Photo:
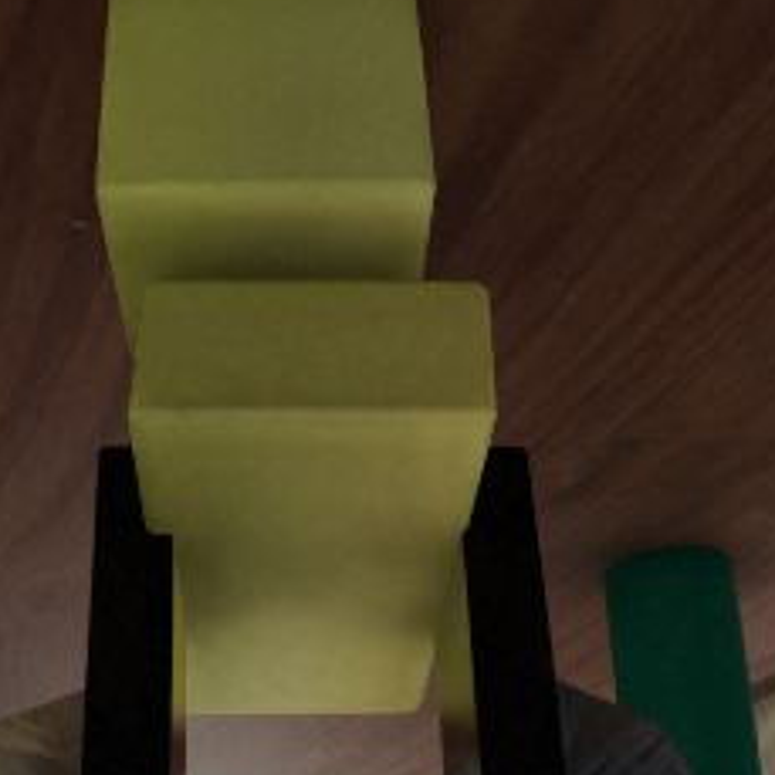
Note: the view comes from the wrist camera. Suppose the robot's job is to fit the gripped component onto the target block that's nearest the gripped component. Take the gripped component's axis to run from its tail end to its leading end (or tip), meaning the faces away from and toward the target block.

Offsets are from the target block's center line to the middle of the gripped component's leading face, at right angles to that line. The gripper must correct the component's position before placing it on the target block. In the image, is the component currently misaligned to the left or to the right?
To the right
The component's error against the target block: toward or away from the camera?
Away
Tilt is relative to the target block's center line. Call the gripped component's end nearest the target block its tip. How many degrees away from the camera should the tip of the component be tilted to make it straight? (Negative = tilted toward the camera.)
-8°
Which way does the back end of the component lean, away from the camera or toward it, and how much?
Toward the camera, 8 degrees.
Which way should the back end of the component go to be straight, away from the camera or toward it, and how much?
Away from the camera, 8 degrees.
